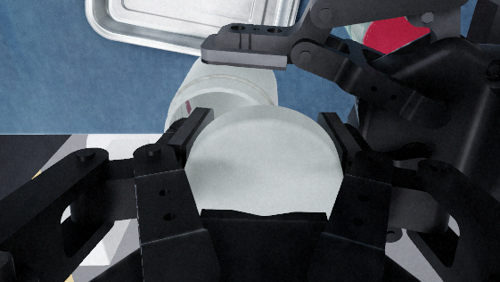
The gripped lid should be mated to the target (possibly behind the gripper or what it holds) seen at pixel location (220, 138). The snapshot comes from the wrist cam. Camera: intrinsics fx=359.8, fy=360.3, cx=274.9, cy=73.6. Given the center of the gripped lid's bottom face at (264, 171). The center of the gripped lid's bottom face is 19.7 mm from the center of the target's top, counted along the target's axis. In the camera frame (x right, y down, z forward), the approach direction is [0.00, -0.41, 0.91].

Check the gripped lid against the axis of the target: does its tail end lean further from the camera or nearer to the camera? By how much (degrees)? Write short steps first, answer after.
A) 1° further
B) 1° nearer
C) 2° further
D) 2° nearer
If it were straight, the gripped lid would be seen about 40° from end-on
It's seen about 38° from end-on
Its tail end leans 40 - 38 = 2° nearer to the camera, so its leading end points further from the camera
So: D

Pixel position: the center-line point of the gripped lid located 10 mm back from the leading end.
(263, 190)

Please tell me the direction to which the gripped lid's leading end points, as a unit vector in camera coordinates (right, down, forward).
[-0.01, -0.39, 0.92]

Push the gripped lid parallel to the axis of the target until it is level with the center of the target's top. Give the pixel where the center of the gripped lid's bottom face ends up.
(265, 139)

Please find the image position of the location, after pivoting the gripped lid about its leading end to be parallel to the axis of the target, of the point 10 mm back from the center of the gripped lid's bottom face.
(263, 191)

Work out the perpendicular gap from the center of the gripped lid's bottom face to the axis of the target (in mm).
18.1

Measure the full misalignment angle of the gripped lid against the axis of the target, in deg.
2
